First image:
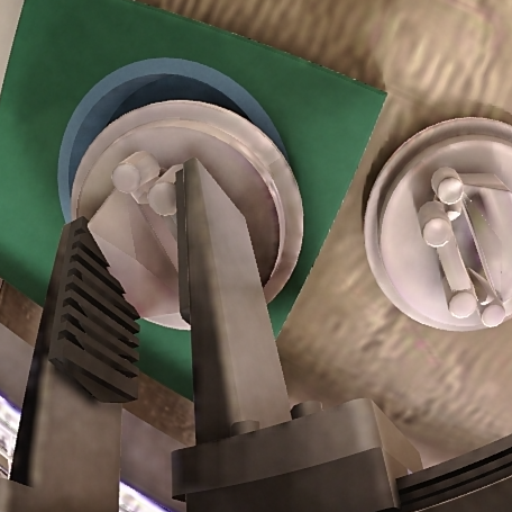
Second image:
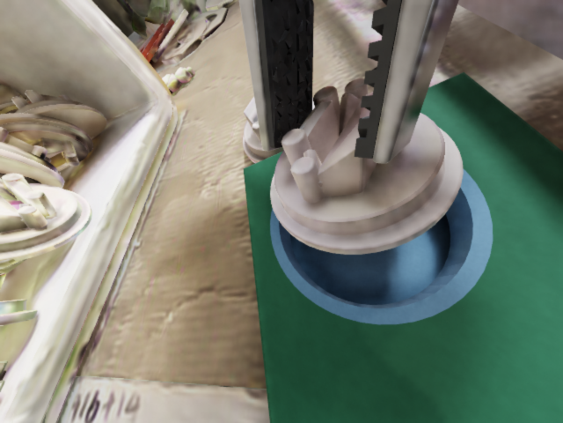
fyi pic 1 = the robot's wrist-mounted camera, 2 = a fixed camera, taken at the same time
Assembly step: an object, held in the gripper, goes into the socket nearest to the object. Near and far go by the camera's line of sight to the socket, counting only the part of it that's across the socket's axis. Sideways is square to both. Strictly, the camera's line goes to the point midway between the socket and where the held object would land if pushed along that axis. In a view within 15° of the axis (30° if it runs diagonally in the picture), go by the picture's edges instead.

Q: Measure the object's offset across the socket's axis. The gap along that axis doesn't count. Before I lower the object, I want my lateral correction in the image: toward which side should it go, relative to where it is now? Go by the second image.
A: The right.
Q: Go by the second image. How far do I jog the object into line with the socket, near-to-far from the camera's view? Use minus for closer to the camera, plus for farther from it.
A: -12.2 mm
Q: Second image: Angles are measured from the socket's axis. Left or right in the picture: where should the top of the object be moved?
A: Right
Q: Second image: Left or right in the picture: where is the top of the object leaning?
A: Left
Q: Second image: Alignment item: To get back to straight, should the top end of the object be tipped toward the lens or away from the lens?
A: The top end should be tipped 10° toward the lens.
